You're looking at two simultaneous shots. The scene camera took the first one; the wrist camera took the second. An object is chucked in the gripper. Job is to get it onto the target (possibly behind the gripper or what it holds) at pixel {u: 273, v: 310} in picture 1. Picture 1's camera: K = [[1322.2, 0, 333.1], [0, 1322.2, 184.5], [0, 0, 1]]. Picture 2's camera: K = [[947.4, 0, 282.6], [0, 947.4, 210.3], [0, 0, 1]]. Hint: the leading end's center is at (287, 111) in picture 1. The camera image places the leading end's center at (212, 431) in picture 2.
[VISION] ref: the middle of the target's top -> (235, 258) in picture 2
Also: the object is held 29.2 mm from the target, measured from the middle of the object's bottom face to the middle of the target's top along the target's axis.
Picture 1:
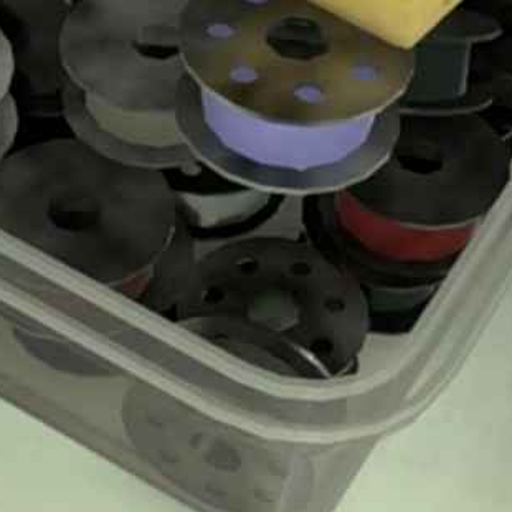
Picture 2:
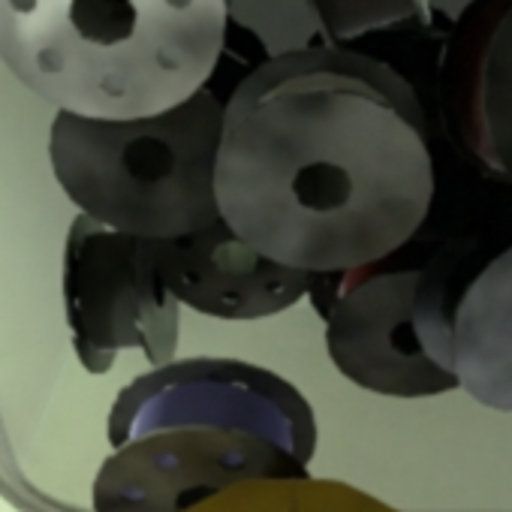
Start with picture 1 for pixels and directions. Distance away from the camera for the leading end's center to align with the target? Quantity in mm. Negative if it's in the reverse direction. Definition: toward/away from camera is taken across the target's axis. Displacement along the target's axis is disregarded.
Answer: -0.7
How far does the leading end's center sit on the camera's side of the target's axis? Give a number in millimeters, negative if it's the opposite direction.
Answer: -0.7
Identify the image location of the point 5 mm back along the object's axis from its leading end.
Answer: (293, 70)
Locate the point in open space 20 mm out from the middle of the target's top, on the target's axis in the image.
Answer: (292, 185)
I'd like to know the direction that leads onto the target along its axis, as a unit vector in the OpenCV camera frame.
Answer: [-0.12, 0.67, 0.73]
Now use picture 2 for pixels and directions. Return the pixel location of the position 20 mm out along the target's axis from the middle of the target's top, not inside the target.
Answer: (221, 375)
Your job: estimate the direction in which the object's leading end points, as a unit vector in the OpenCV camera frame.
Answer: [0.02, -0.59, 0.80]
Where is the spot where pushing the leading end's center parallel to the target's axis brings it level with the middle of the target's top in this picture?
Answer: (234, 248)
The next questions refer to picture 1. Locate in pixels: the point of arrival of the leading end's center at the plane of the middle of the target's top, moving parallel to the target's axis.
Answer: (261, 302)
